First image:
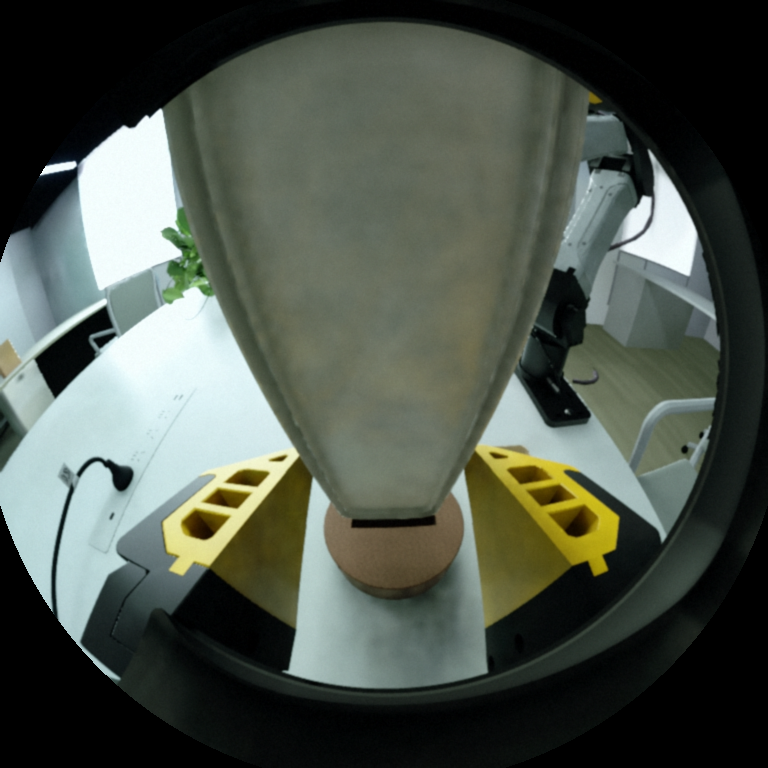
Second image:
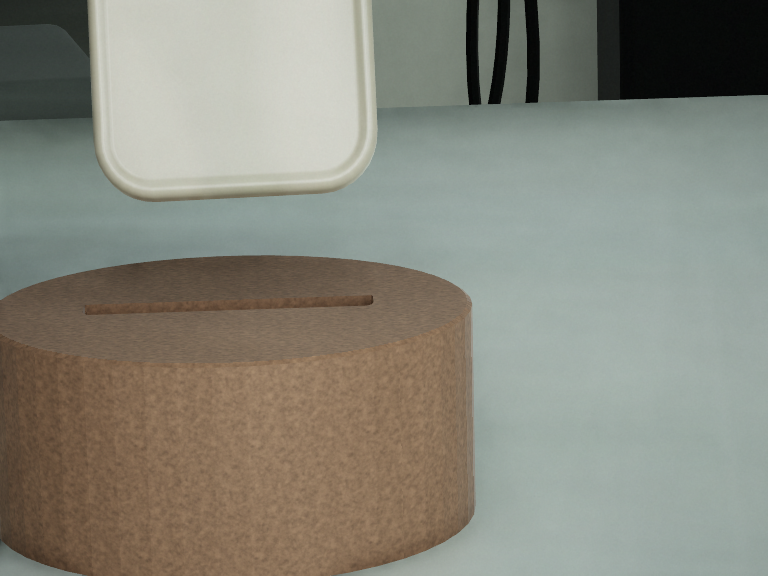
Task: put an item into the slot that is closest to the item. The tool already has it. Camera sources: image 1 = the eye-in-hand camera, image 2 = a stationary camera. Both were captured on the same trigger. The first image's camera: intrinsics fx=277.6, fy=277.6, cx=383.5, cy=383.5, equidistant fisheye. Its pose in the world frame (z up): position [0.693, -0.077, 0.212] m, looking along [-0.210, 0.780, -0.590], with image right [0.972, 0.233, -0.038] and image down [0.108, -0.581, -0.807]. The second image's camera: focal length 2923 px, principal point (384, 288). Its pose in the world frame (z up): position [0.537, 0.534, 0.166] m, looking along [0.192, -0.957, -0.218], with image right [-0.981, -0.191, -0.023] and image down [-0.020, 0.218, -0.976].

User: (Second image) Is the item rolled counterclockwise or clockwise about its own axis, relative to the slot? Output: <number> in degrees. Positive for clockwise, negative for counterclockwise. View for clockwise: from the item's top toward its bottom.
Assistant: 0

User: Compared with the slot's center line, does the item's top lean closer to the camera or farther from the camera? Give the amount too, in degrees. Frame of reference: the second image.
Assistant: Farther, 14 degrees

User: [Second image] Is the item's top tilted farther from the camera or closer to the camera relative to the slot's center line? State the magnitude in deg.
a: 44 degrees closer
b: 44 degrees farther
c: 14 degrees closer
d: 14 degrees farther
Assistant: d

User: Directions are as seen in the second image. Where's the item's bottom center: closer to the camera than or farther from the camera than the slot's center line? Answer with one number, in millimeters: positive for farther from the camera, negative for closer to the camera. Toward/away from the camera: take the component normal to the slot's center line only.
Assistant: 3.9

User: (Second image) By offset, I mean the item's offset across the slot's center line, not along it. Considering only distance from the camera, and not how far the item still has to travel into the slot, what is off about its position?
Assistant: It is too far from the camera

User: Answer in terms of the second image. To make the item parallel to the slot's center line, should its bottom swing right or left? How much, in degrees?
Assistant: Left, 1 degree

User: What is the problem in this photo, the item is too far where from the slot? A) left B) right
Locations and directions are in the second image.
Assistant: B

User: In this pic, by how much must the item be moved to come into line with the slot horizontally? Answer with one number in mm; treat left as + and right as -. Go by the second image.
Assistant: +2.5 mm
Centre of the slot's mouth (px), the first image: (393, 521)
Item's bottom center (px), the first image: (389, 513)
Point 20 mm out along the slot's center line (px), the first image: (393, 507)
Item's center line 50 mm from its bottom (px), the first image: (388, 487)
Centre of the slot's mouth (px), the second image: (228, 305)
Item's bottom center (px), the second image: (237, 197)
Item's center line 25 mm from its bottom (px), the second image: (232, 67)
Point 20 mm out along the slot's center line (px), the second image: (224, 203)
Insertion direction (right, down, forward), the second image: [0.02, 0.98, 0.22]
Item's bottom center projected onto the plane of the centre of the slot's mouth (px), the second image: (241, 300)
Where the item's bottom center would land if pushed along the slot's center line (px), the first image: (390, 527)

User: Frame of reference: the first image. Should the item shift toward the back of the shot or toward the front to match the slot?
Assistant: Toward the back

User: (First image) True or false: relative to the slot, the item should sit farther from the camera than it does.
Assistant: True
